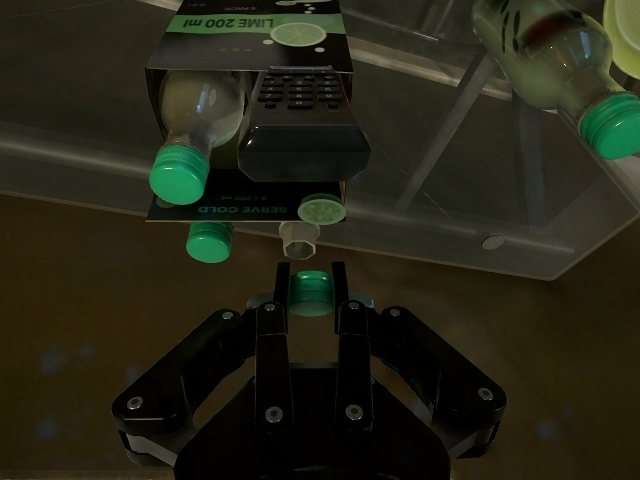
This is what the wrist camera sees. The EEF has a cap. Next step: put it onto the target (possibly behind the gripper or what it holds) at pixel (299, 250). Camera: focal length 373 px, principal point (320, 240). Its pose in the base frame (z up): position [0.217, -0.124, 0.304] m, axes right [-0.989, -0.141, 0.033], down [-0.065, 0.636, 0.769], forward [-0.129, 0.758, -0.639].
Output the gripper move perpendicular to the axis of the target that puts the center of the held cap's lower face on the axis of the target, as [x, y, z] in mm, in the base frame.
[6.0, 4.5, 0.0]
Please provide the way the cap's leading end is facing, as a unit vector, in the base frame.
[0.01, -0.14, -0.99]
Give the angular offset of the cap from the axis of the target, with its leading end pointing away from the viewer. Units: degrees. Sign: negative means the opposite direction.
-8
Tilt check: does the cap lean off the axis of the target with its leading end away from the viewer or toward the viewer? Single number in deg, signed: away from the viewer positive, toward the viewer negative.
-8
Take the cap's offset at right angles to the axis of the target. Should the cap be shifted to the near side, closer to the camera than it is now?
No
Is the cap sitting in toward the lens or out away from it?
in
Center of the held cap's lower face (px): (310, 280)
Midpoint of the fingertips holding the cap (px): (310, 277)
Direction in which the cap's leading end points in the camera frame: [-0.02, -0.85, 0.52]
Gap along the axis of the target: 24 mm
